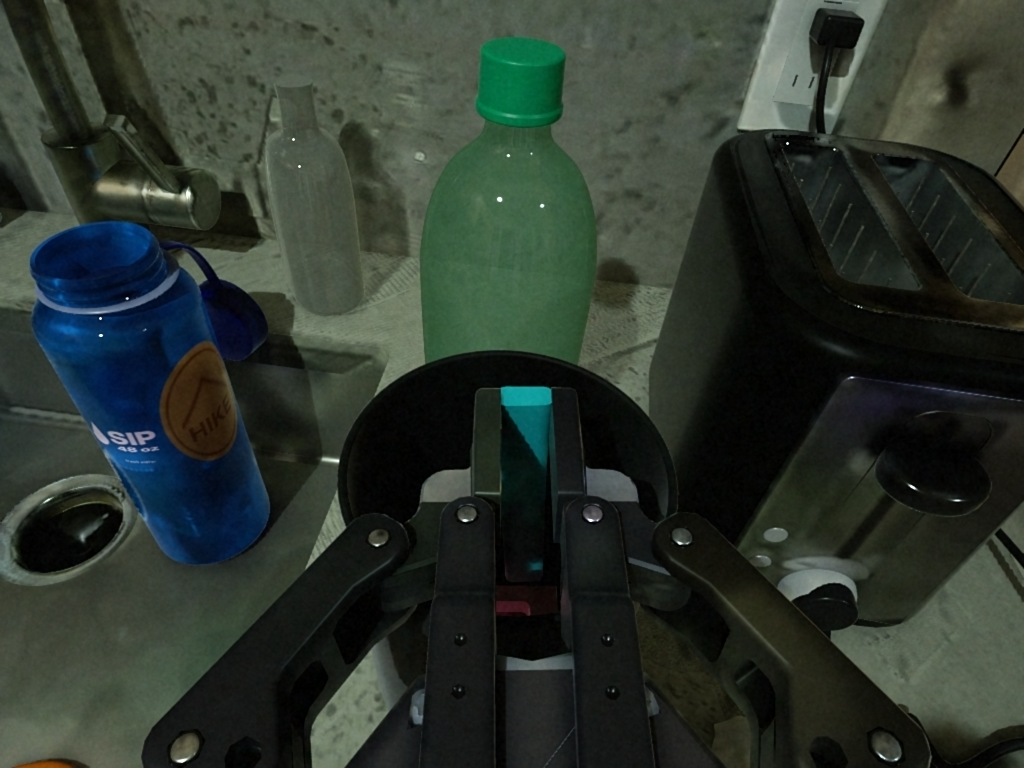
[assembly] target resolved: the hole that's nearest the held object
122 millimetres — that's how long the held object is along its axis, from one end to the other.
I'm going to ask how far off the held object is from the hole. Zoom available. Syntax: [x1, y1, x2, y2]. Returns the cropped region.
[390, 460, 610, 680]
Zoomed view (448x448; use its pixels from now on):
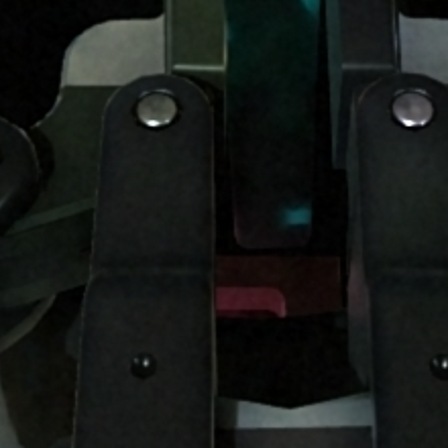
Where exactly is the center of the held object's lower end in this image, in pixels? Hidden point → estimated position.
x=272, y=230
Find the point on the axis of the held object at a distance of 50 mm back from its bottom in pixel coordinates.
x=274, y=119
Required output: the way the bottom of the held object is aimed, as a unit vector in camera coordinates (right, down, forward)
[0.01, 0.63, 0.78]
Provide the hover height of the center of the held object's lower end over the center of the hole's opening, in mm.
29 mm
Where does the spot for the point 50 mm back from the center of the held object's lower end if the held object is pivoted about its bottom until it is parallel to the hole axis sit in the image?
x=289, y=89
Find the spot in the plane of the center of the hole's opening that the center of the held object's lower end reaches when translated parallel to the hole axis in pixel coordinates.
x=265, y=296
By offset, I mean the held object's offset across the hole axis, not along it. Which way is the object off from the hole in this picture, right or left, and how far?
Right, 4 mm
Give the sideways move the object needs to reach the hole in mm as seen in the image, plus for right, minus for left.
-4 mm
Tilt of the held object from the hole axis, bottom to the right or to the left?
Right
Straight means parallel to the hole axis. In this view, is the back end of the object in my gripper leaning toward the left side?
Yes
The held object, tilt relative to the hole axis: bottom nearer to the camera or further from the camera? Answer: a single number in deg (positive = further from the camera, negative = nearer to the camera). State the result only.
+7
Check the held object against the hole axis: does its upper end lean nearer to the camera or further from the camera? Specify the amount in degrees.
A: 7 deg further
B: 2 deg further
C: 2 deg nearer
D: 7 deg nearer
D
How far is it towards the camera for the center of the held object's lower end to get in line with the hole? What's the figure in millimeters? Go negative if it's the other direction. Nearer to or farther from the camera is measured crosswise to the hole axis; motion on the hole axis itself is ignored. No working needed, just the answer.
+4
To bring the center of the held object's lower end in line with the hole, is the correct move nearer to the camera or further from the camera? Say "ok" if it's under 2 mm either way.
Nearer
